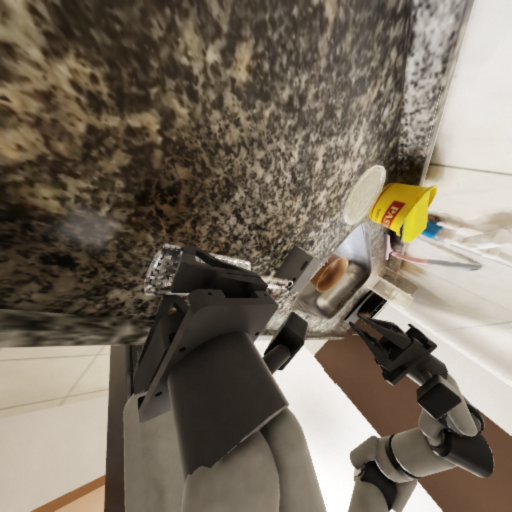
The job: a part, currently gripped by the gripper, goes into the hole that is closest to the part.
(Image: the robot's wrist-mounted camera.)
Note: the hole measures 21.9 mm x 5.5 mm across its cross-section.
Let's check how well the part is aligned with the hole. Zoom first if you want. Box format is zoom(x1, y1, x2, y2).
zoom(240, 250, 340, 350)
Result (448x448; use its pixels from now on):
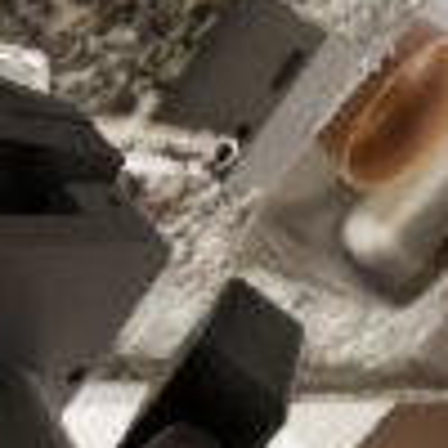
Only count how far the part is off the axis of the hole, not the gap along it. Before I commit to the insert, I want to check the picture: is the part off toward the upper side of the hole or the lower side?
It's off toward the lower side in the picture.
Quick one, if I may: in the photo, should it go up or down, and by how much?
Up, 4.7 mm
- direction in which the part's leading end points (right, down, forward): [0.71, 0.18, 0.68]
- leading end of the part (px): (234, 155)
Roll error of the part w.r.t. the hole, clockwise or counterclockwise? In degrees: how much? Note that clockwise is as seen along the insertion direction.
Hard to tell from this view: probably between 18° clockwise and 10° counterclockwise. I'd look again from closer, or from another side.
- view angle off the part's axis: 33°
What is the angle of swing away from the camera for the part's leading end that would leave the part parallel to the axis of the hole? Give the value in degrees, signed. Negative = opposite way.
2
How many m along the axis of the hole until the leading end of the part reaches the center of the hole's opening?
Can't tell exactly from this far: probably 0.0000 to 0.0250 m. A closer look would settle it.
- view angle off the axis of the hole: 31°
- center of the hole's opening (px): (234, 144)
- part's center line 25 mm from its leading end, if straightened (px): (202, 150)
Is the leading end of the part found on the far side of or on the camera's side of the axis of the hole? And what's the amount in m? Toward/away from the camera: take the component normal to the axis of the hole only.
Hard to tell from this view: somewhere between 0.0110 m to the camera's side and 0.0010 m to the camera's side. I'd look again from closer, or from another side.
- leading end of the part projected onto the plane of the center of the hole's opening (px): (236, 155)
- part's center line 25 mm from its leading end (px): (200, 151)
